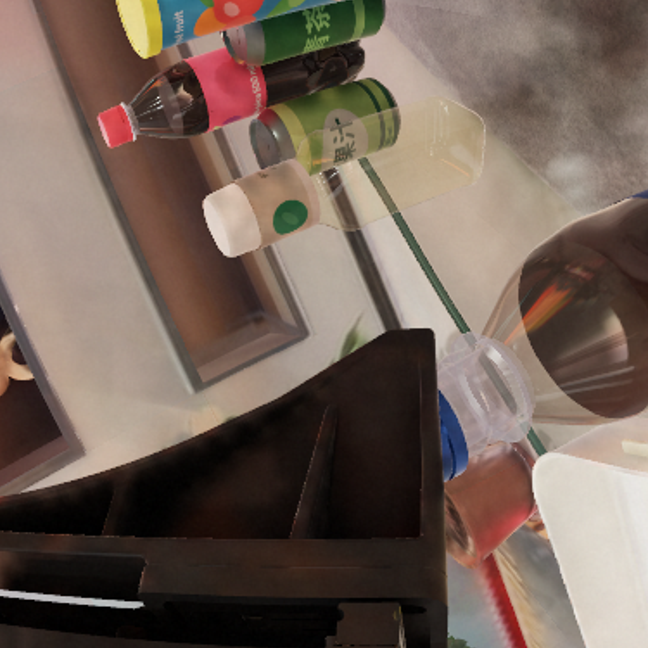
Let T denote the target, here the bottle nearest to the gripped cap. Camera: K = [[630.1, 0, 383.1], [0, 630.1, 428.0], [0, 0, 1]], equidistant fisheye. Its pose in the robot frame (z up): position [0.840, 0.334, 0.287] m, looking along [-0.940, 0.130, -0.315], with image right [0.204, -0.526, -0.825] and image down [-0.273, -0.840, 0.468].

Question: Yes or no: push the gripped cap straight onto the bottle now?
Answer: Yes. It's lined up and straight, so push it straight on.

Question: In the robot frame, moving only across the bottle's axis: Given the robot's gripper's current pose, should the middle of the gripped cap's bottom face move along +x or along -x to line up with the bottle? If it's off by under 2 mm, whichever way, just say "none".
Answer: none

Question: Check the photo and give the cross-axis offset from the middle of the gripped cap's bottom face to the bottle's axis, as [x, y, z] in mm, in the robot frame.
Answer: [-0.2, 0.0, 0.0]

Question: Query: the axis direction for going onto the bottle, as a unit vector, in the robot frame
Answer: [0.00, 0.00, -1.00]

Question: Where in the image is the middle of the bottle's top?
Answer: (437, 418)

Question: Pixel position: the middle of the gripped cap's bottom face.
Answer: (431, 421)

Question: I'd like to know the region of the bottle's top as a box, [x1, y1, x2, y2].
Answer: [409, 374, 468, 460]

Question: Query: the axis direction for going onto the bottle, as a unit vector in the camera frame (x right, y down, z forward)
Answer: [0.83, -0.47, 0.32]

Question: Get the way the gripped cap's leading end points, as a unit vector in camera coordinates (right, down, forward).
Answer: [0.83, -0.46, 0.31]

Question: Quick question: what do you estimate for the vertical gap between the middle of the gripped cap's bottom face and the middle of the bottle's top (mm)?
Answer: 2 mm

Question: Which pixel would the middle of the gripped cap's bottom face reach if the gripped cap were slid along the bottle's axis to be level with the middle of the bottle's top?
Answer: (437, 418)
